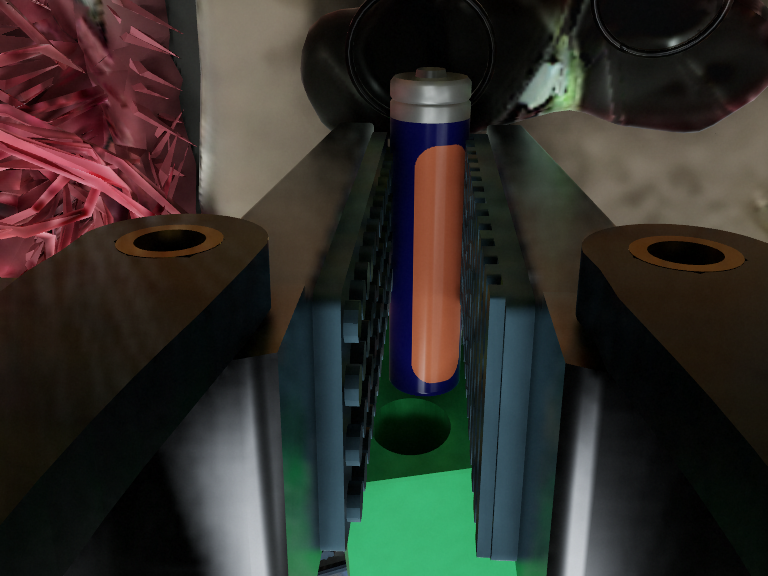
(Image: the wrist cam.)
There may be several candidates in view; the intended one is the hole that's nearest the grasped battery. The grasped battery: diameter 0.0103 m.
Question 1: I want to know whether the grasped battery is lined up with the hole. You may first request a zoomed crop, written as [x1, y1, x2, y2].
[210, 100, 650, 540]
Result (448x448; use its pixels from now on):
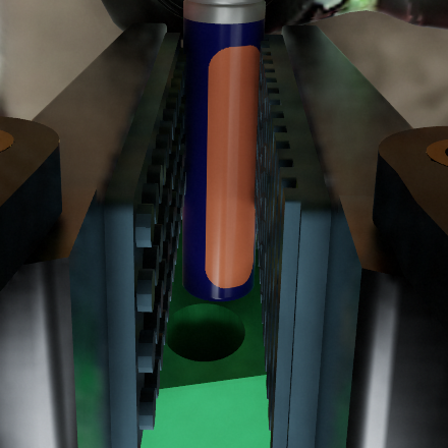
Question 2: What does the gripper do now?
Tilt the grasped battery's rear end 14 deg toward the camera, pivoting on its leading end. Shift the grasped battery 2.0 mm left and 6.5 mm toward the camera. Then slide it straight in.
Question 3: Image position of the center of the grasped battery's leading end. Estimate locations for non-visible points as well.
(218, 286)
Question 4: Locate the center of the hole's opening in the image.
(204, 331)
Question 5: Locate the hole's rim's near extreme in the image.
(204, 361)
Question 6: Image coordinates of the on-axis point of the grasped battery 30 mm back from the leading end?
(222, 81)
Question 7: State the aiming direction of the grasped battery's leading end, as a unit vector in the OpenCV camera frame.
[0.00, 0.93, 0.37]
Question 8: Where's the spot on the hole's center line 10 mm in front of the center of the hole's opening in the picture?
(203, 276)
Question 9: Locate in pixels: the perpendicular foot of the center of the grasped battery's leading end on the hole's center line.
(204, 318)
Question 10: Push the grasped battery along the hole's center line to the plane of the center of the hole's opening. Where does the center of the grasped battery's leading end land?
(218, 299)
